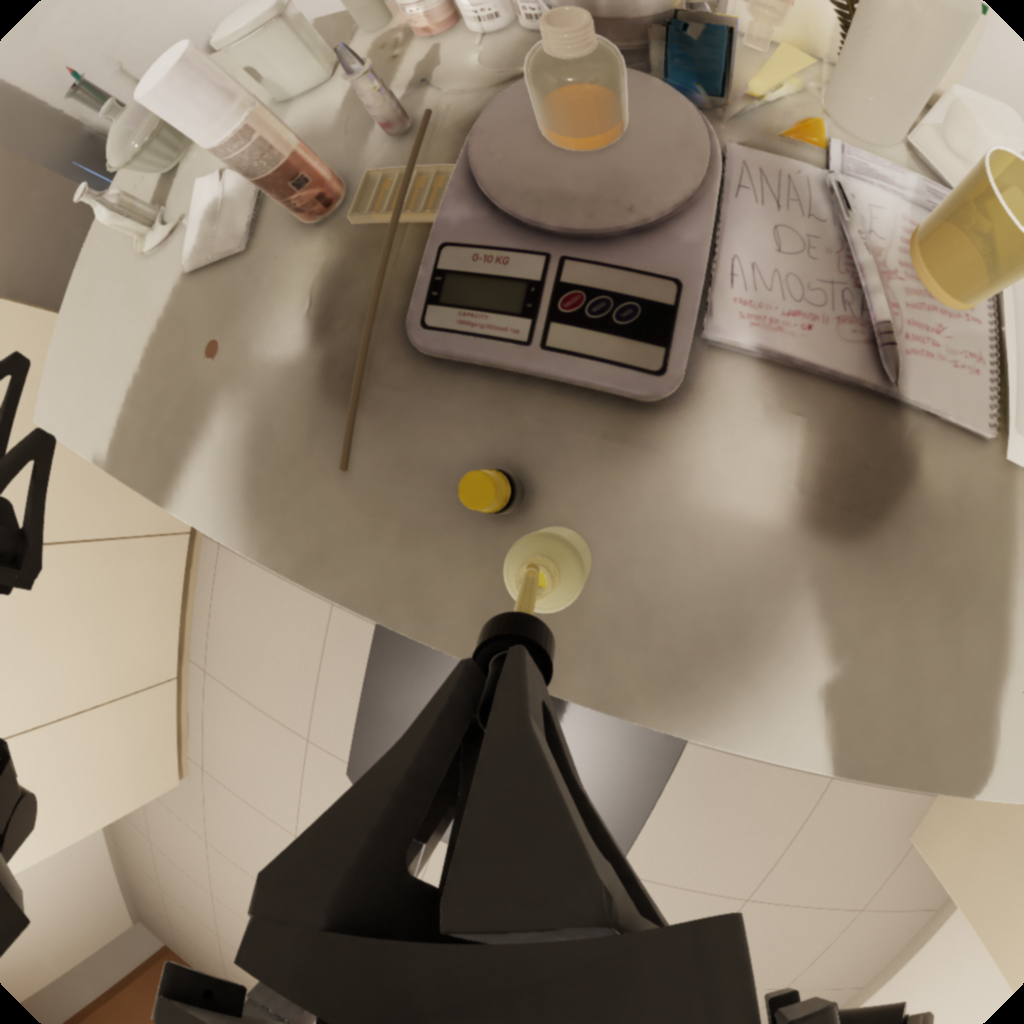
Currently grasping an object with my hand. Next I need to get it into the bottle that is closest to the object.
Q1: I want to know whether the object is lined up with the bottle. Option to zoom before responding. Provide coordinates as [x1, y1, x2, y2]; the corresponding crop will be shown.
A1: [460, 520, 560, 620]
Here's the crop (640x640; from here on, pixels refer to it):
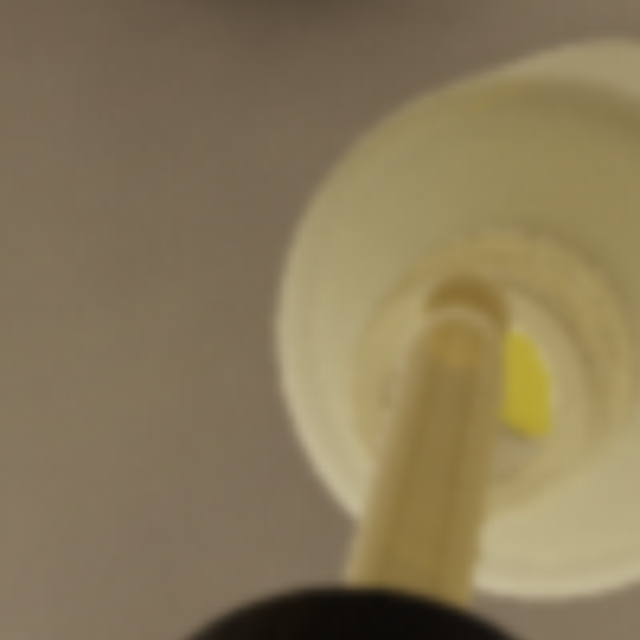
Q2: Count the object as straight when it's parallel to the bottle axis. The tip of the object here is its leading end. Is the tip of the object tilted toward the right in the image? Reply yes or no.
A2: no
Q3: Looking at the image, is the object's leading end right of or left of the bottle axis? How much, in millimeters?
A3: 0.5 mm right
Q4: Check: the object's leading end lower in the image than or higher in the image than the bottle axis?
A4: higher
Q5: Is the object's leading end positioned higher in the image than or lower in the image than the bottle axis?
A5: higher
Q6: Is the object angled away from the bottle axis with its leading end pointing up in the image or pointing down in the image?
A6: up
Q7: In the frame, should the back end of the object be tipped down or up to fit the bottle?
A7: up
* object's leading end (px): [468, 298]
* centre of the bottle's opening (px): [468, 400]
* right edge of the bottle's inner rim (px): [552, 403]
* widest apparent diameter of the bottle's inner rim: 170 px
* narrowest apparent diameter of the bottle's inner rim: 163 px
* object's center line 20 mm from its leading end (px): [441, 428]
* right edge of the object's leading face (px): [511, 297]
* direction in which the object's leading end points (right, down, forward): [0.12, -0.28, 0.95]
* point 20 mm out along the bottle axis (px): [405, 455]
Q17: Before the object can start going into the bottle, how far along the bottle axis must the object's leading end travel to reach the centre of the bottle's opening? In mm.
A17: Can't tell exactly from nearly end-on: roughly 0 to 17 mm. A look from the side would help.
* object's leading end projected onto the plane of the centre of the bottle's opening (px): [476, 292]
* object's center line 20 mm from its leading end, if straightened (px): [404, 344]
